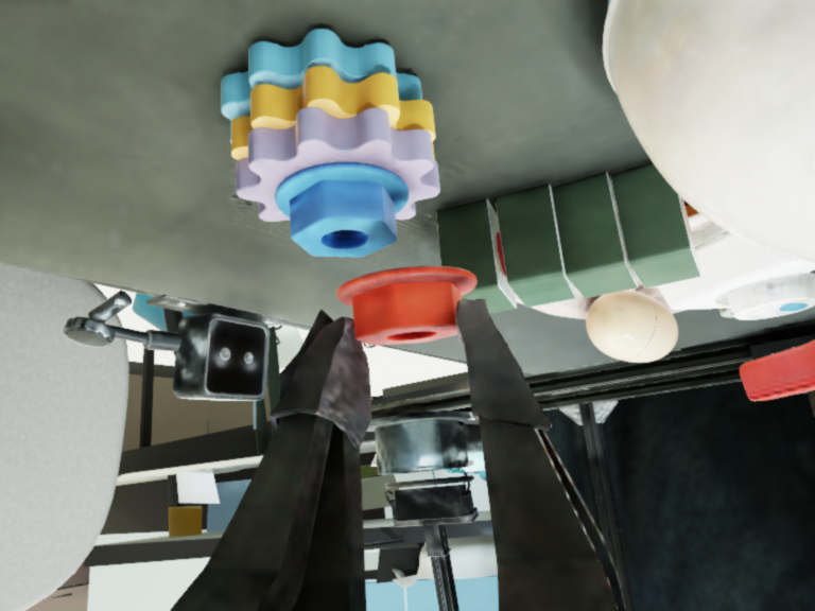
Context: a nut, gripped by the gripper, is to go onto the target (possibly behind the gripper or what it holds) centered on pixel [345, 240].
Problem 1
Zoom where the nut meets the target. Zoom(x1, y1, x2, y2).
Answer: zoom(230, 10, 620, 400)
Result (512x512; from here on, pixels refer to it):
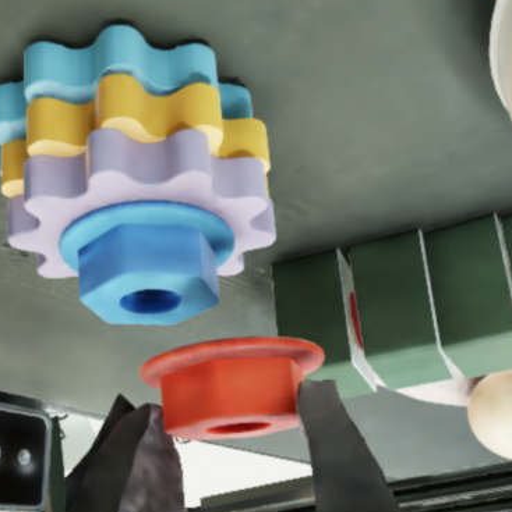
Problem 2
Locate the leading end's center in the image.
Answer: (231, 360)
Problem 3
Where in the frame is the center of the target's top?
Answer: (151, 303)
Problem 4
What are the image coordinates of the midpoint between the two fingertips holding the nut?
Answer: (231, 388)
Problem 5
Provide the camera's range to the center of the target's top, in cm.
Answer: 15.4 cm
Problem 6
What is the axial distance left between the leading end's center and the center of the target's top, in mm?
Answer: 13.5 mm
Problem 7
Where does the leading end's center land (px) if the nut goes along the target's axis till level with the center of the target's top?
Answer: (225, 294)
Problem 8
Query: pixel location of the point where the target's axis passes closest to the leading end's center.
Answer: (155, 369)
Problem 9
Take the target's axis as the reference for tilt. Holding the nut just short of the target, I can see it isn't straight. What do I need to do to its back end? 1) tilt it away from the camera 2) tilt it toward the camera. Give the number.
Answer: 2
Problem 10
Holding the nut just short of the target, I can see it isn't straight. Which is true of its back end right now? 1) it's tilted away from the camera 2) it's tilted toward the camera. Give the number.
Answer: 1
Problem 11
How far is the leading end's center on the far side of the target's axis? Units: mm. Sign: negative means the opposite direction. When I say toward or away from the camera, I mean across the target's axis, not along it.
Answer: -1.9
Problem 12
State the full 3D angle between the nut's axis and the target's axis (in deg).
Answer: 5.2 degrees
